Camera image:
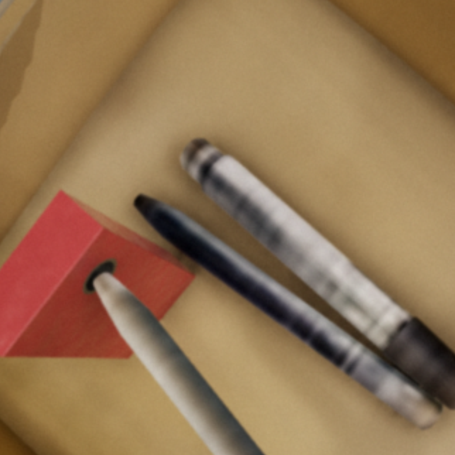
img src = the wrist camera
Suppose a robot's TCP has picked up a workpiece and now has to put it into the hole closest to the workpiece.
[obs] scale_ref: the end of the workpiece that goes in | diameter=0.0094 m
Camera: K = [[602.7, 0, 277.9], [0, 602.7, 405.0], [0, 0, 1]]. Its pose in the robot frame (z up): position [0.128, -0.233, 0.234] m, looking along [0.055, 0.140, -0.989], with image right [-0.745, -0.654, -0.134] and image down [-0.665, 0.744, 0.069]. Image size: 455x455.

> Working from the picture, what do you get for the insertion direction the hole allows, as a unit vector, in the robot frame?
[1.00, 0.00, 0.00]
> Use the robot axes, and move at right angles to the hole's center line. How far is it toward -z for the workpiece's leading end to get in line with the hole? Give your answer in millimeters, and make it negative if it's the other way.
3.6
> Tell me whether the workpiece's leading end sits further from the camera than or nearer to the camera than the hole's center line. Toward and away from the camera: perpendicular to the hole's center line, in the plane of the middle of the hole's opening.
nearer
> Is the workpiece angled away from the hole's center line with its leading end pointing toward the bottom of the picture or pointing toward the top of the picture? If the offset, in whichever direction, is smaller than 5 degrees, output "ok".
up
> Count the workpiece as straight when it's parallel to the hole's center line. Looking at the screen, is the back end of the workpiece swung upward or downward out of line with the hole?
downward
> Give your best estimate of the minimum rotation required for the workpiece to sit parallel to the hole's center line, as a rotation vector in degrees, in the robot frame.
[0, -9, 8]
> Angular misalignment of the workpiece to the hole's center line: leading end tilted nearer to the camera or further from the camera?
further
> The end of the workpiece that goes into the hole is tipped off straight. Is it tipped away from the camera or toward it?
away
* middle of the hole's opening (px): [100, 276]
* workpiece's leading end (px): [101, 279]
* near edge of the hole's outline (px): [94, 271]
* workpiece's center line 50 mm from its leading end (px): [204, 410]
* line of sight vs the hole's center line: 67 degrees
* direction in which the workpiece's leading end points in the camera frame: [-0.62, -0.76, 0.18]
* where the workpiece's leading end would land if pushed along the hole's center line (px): [95, 273]
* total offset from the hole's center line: 3.6 mm
